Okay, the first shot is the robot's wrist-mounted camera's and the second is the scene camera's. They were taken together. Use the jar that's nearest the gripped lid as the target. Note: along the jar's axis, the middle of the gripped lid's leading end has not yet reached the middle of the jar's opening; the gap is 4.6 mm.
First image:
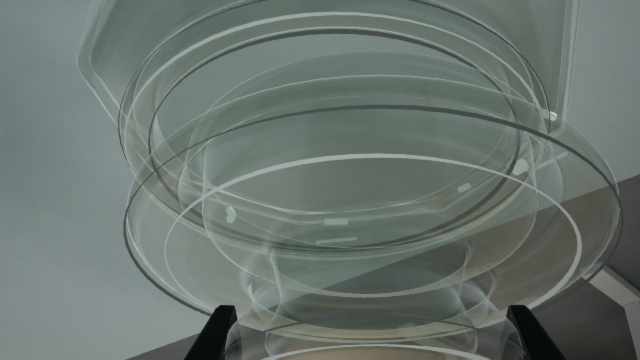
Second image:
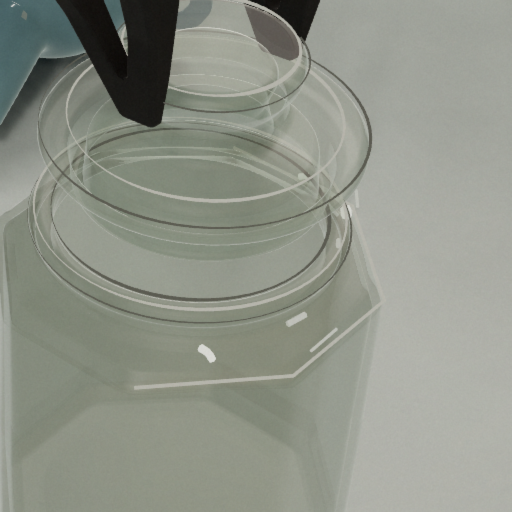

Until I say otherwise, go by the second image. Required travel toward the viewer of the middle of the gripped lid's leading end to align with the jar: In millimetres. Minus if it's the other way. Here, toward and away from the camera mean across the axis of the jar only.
8
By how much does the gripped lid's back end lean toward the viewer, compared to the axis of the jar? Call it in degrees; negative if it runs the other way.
1
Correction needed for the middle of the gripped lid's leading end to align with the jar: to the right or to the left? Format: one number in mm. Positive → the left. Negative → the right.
3
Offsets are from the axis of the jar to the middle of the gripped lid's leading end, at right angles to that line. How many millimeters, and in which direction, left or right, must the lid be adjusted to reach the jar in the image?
3 mm, left
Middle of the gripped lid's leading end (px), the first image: (366, 169)
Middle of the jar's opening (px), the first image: (331, 163)
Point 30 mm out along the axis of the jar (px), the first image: (333, 284)
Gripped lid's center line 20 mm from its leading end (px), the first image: (368, 251)
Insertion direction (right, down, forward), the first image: [0.00, -0.83, 0.55]
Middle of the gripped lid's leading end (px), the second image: (200, 180)
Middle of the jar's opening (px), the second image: (189, 208)
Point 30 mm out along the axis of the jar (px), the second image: (196, 125)
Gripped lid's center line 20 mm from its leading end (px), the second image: (205, 126)
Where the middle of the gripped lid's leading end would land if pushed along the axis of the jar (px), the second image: (199, 193)
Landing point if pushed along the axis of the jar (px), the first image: (365, 152)
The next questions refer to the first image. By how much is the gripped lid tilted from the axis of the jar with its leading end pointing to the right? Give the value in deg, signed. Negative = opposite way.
1
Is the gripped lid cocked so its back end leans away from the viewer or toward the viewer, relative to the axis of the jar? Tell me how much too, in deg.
Away, 1 deg
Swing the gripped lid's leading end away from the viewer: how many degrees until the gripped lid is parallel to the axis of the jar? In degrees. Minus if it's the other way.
1
